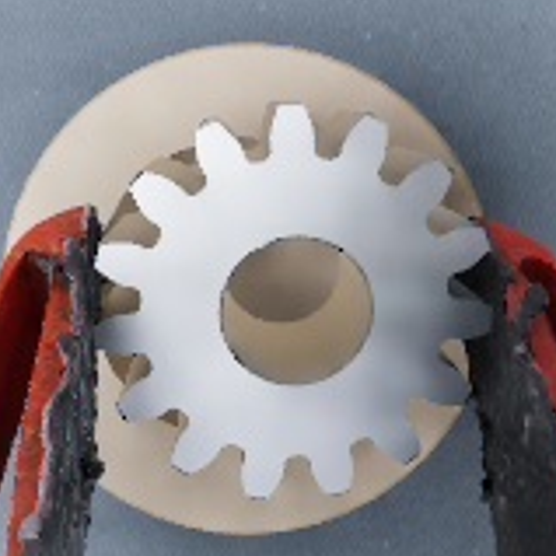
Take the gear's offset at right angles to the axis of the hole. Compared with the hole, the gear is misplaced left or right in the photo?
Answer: Right
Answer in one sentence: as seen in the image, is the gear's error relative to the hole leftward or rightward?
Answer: Its error is rightward.
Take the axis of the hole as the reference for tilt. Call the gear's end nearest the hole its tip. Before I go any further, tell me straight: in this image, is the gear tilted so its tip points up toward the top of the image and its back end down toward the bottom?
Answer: Yes
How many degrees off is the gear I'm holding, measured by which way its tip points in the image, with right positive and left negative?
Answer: -6°
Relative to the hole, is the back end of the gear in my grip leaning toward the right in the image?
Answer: Yes
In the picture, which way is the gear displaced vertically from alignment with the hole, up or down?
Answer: Up
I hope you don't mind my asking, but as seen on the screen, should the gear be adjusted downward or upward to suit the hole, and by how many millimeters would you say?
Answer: Downward, 3 mm
